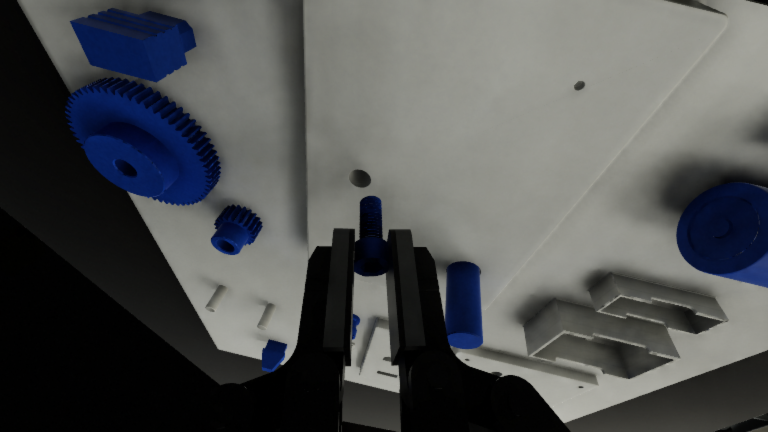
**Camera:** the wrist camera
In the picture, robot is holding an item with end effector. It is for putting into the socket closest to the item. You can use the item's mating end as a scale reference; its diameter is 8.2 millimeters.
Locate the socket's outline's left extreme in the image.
(349, 175)
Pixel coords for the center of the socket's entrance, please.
(359, 178)
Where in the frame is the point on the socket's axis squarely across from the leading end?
(353, 196)
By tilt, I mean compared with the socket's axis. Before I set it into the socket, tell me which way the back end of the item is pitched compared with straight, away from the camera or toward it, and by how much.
Away from the camera by 3°
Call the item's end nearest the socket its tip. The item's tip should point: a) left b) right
b
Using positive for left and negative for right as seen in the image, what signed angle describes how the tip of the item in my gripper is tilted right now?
13°
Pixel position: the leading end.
(370, 202)
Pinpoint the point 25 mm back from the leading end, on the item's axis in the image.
(371, 259)
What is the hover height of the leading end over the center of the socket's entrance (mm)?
11.1 mm
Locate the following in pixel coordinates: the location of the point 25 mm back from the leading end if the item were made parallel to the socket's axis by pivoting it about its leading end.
(355, 253)
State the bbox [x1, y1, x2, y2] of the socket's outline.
[348, 169, 370, 187]
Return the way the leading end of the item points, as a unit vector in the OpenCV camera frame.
[-0.04, -0.78, 0.62]
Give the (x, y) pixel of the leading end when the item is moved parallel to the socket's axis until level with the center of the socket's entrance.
(376, 184)
